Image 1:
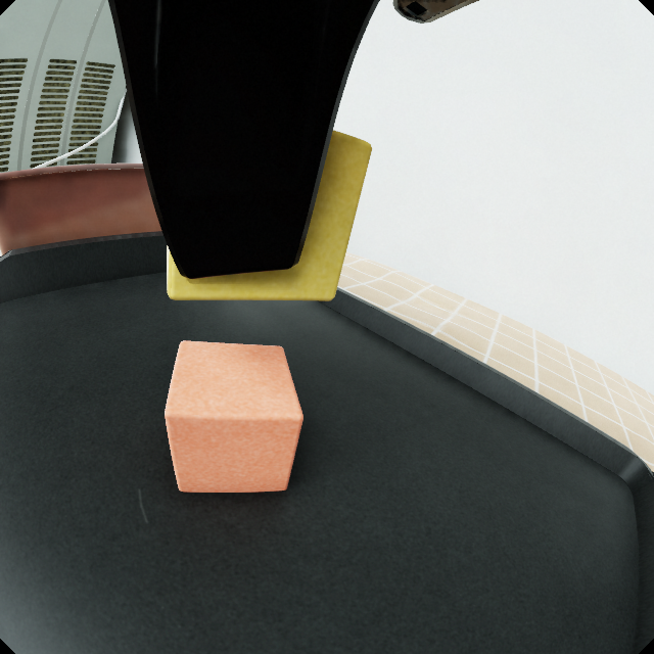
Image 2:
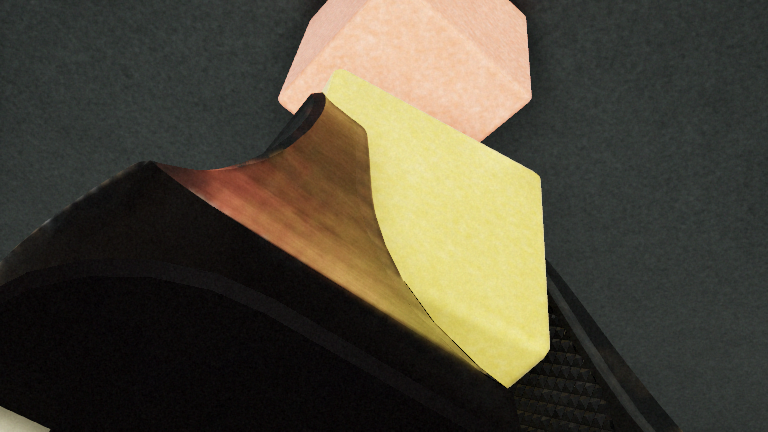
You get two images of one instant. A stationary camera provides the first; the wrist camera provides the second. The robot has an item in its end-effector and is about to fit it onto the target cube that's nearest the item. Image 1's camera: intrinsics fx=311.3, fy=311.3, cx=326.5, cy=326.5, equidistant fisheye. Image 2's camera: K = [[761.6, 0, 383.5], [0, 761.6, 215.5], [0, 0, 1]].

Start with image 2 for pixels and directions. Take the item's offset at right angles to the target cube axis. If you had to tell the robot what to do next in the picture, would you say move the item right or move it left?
I'd say move it left.
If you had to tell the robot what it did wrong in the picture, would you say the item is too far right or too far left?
I'd say it's too far right.
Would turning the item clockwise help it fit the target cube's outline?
Yes.
